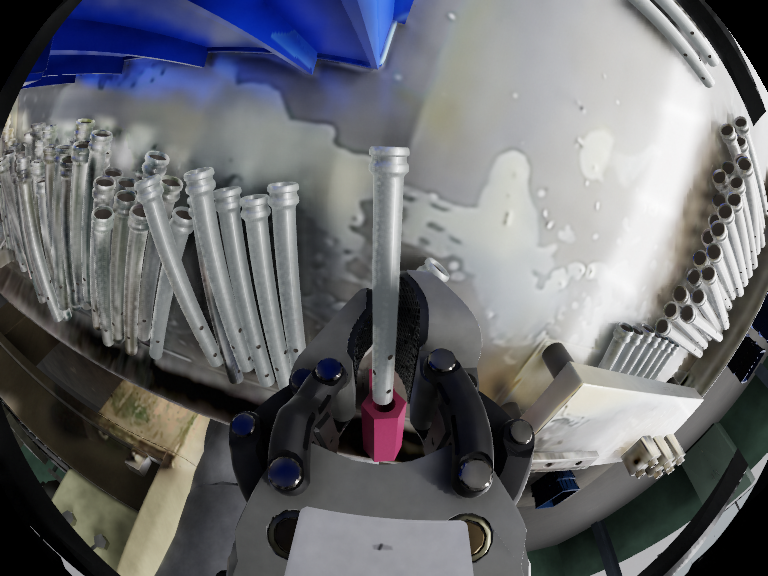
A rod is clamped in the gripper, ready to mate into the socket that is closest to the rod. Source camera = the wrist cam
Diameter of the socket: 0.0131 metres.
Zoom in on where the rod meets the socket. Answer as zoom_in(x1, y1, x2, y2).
zoom_in(320, 340, 420, 440)
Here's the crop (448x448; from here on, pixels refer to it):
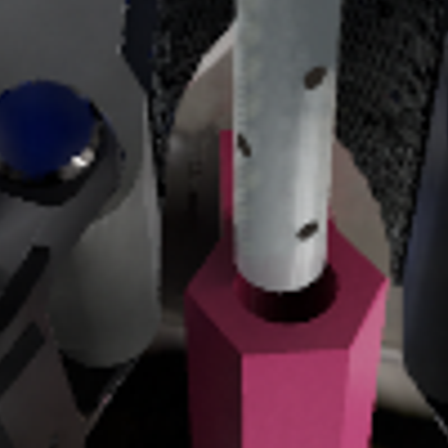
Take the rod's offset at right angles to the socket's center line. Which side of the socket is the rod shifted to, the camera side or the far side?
The far side, 2.1 mm.
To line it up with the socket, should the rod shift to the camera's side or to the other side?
the camera's side
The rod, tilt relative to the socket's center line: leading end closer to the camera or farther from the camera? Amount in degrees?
0 deg
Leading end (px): (280, 260)
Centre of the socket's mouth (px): (286, 284)
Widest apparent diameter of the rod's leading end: 89 px
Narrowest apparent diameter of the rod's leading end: 66 px
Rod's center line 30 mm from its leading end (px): (285, 85)
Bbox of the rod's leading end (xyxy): [235, 228, 324, 294]
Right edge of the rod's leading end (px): (324, 261)
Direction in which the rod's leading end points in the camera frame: [-0.02, 0.88, 0.47]
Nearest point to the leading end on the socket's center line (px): (287, 272)
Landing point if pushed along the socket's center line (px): (279, 272)
